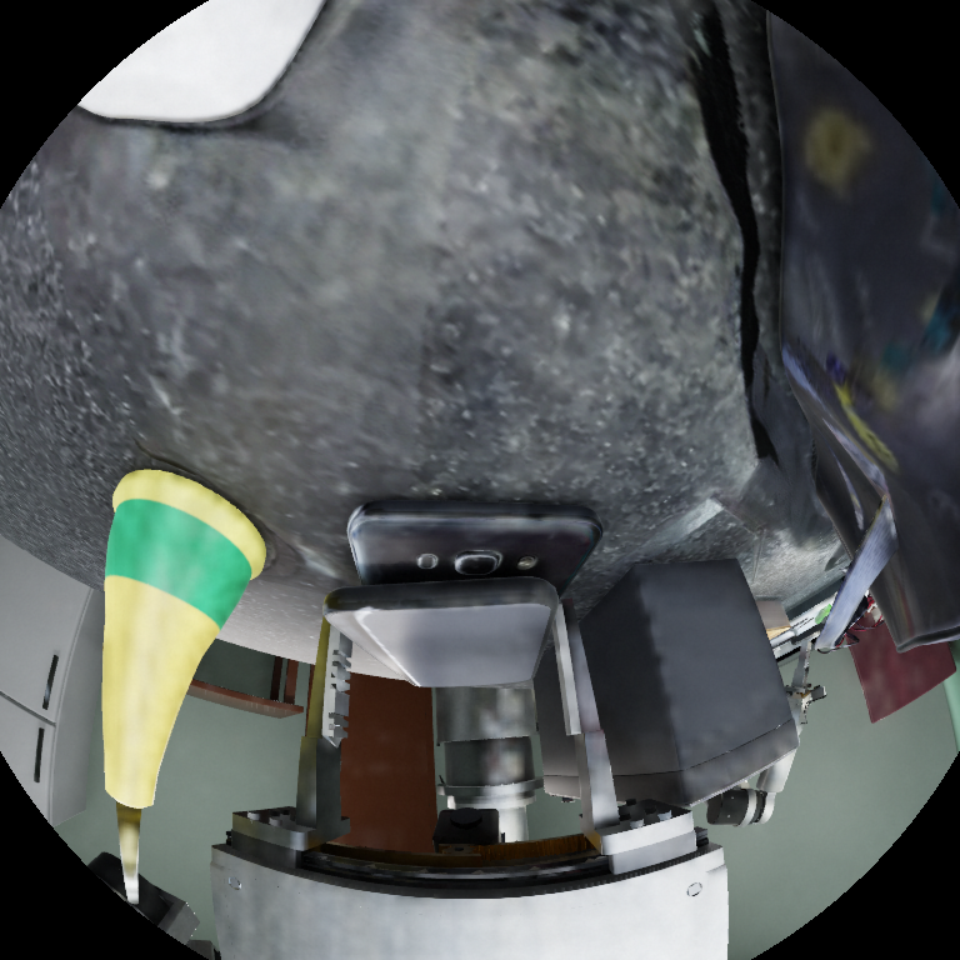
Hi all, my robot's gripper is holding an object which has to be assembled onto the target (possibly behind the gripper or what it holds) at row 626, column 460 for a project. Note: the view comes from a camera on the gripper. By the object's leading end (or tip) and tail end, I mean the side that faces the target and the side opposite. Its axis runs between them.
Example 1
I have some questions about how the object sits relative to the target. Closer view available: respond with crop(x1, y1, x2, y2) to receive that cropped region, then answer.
crop(200, 340, 730, 870)
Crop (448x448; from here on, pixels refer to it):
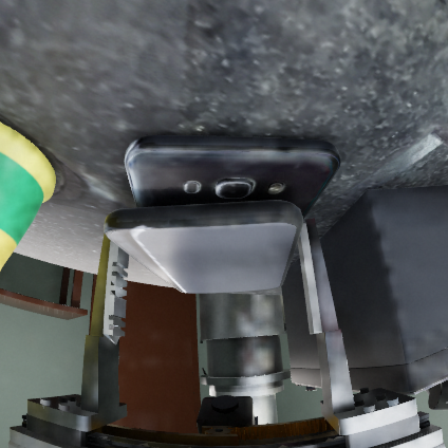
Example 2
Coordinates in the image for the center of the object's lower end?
[219, 256]
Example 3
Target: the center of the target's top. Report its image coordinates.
[220, 241]
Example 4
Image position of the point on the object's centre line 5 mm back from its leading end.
[219, 265]
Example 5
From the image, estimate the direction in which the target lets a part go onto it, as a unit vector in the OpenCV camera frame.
[-0.07, -0.74, 0.66]
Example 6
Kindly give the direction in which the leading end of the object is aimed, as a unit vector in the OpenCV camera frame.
[-0.05, -0.77, 0.64]
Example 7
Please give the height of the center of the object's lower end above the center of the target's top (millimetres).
4.0 mm
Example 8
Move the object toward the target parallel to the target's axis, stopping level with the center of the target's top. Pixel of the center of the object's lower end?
[219, 249]
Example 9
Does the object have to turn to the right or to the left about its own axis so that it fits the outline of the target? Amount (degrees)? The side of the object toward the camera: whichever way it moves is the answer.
right, 12°
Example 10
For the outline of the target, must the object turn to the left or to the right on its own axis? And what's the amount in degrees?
right, 12°
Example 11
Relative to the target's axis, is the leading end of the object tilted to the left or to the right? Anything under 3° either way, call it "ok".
ok
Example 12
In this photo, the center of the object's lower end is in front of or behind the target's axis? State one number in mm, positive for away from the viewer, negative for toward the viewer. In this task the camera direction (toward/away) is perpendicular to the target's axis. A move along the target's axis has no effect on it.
12.6
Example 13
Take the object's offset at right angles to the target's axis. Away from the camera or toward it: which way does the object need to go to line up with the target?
toward
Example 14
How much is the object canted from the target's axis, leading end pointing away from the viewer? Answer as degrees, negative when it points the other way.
-2
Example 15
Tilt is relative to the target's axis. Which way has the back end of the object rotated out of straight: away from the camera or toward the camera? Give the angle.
Away from the camera, 2°
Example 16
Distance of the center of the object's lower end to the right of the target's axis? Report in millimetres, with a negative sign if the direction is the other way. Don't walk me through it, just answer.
-0.8
